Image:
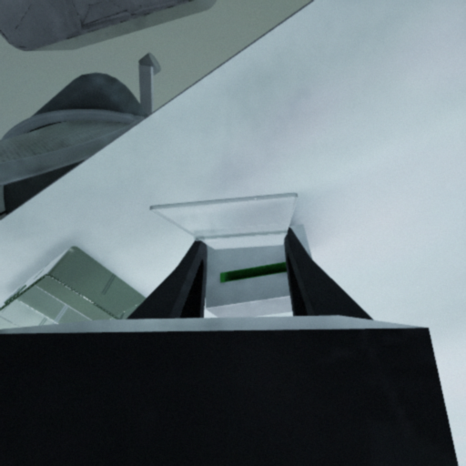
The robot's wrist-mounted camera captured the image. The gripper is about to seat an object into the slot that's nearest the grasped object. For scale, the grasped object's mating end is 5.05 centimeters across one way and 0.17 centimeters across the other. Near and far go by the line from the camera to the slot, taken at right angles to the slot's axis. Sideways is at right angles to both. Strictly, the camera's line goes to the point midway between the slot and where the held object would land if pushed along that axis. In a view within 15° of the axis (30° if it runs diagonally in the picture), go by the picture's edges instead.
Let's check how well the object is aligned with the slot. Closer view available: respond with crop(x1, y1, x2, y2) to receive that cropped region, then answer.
crop(90, 70, 360, 340)
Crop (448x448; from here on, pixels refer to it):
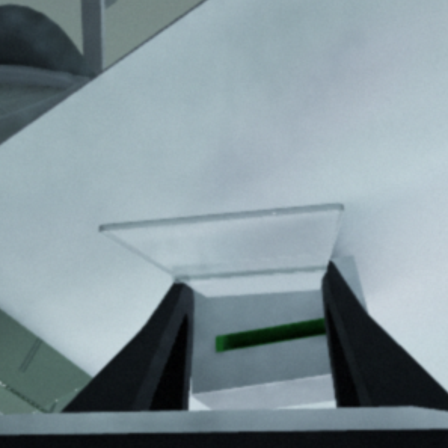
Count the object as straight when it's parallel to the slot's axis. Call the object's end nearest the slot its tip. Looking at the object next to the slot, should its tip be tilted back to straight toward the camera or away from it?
Its tip should be tilted back toward the camera.
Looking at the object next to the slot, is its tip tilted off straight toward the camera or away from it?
Its tip is tilted off away from the camera.
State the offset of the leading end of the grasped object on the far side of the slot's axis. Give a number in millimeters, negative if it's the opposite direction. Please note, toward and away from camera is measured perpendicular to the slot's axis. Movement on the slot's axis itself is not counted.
11
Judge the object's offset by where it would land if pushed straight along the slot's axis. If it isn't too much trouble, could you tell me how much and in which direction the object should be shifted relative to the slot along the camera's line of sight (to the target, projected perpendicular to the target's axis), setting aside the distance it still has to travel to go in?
11 mm toward the camera
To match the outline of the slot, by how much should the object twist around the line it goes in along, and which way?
Anticlockwise, 5°.
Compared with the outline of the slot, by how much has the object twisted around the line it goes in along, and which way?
Clockwise, 5°.
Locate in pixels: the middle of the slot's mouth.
[279, 333]
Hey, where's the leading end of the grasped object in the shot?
[262, 291]
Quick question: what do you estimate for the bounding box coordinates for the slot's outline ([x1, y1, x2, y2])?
[222, 316, 339, 350]
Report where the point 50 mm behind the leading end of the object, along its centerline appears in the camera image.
[249, 271]
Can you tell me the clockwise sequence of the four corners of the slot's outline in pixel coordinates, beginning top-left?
[222, 336], [336, 316], [339, 331], [223, 350]
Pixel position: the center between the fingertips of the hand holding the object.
[255, 276]
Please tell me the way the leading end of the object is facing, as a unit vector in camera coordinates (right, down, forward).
[0.15, 0.19, 0.97]
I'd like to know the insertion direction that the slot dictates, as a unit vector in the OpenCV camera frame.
[0.26, 0.48, 0.84]
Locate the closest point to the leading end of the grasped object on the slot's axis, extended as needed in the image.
[269, 313]
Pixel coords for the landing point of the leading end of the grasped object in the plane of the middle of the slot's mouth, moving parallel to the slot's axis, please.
[272, 314]
